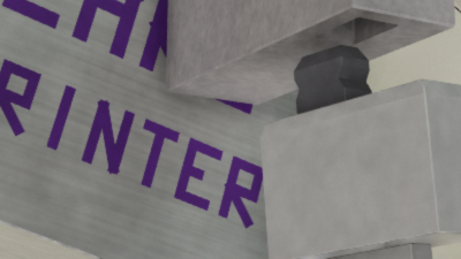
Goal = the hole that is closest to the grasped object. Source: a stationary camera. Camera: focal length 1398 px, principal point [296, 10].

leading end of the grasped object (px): [329, 51]
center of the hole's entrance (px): [356, 31]
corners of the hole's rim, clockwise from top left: [313, 37], [358, 17], [400, 25], [353, 44]
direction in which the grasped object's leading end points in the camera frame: [-0.08, -0.96, 0.27]
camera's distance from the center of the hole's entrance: 28.2 cm
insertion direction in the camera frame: [0.00, -0.95, 0.31]
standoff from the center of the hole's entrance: 4 mm
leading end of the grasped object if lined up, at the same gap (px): [356, 49]
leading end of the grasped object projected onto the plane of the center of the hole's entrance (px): [329, 34]

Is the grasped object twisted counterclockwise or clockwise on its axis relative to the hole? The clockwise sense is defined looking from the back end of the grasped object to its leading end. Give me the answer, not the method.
clockwise

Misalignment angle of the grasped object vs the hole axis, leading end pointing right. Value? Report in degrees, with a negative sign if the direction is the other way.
-4

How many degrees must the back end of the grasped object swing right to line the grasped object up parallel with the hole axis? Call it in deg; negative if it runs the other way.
-4

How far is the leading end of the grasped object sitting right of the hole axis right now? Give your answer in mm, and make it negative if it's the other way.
-5

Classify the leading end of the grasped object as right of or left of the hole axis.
left

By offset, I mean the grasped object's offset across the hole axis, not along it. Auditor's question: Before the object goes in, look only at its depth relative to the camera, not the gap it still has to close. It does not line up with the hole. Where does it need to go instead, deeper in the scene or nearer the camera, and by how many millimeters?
Nearer the camera, 2 mm

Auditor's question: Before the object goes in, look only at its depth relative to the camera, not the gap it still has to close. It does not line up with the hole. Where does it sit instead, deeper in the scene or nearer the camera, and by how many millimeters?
Deeper in the scene, 2 mm

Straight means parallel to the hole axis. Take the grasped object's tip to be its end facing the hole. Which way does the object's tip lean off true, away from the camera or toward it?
Toward

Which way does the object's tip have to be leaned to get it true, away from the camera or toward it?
Away
